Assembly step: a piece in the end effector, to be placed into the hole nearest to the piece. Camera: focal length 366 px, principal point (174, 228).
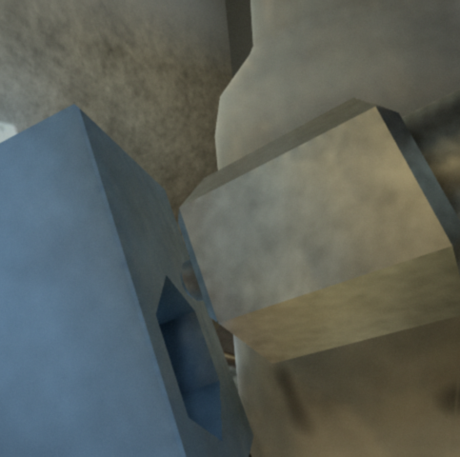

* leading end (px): (189, 282)
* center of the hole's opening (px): (192, 352)
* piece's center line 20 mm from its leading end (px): (288, 242)
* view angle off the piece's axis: 63.2°
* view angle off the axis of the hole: 74.7°
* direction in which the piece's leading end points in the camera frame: [-0.81, 0.40, 0.43]
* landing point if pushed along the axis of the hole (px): (153, 296)
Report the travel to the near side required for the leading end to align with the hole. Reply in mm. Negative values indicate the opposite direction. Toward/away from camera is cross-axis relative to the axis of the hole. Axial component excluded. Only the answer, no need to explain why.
-13.0
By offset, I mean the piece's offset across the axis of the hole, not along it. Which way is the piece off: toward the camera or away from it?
Toward the camera, 13.0 mm.
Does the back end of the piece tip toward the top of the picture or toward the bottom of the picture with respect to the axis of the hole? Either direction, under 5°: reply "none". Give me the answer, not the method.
none
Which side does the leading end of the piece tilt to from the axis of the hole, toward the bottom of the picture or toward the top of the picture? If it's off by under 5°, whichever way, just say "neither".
neither
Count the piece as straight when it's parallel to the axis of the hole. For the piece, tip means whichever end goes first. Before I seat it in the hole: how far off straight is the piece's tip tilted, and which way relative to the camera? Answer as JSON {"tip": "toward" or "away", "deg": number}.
{"tip": "away", "deg": 14.6}
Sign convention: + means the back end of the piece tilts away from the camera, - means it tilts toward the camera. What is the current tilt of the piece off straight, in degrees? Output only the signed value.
-14.6
